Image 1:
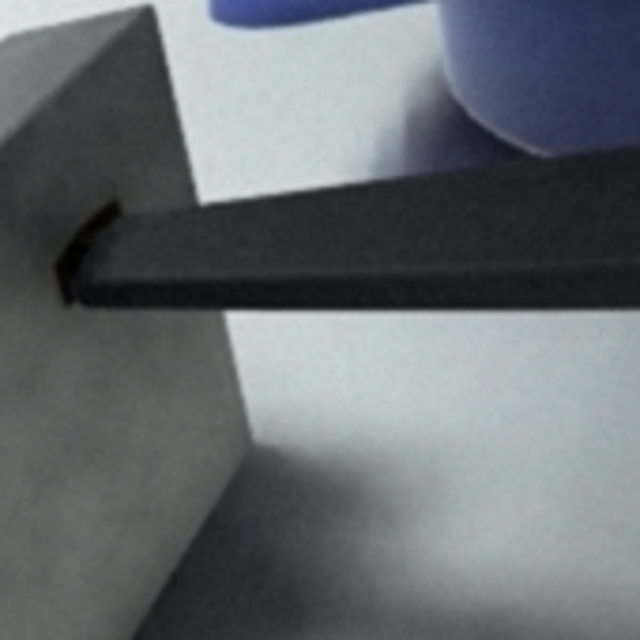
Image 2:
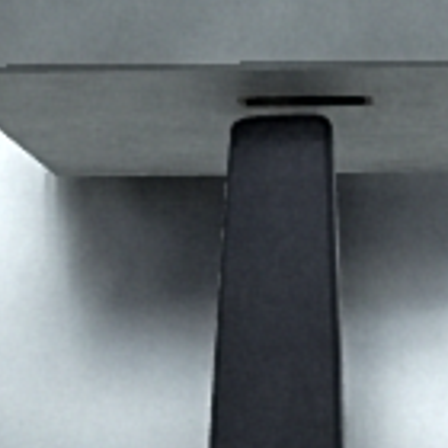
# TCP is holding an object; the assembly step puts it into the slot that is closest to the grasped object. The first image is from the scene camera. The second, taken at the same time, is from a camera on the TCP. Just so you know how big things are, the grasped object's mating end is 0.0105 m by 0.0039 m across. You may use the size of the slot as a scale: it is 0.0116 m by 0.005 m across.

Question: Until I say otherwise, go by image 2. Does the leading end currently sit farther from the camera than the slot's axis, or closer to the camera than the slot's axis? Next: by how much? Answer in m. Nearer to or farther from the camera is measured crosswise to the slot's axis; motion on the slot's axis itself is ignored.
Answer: 0.000 m
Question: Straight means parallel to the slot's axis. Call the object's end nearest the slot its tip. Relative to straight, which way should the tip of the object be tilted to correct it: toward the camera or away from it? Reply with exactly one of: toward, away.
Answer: toward
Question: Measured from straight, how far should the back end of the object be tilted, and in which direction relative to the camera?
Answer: 4°, away from the camera
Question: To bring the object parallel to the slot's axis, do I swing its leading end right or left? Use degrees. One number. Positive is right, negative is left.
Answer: 0
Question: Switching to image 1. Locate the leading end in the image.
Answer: [91, 261]
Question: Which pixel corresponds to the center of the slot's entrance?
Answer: [91, 250]
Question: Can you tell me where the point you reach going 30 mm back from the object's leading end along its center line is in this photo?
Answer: [466, 231]
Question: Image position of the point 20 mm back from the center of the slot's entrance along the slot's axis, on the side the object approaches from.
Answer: [310, 248]
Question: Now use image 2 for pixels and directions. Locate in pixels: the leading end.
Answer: [281, 115]
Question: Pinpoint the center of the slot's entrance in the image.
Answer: [305, 101]
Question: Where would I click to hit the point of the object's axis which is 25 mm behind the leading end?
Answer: [277, 381]
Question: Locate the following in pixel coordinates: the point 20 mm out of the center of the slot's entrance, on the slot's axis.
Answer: [303, 312]
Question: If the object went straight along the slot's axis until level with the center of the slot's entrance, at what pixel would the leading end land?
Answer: [282, 100]
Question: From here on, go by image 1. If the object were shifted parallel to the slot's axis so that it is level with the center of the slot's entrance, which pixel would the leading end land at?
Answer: [78, 261]
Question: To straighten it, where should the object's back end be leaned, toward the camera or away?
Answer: It should be leaned away from the camera.
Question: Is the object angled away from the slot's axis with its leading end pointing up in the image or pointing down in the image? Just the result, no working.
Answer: down
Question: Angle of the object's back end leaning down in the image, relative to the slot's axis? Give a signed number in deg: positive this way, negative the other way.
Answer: -4
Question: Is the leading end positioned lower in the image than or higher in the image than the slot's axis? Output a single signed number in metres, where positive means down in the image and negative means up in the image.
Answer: +0.001
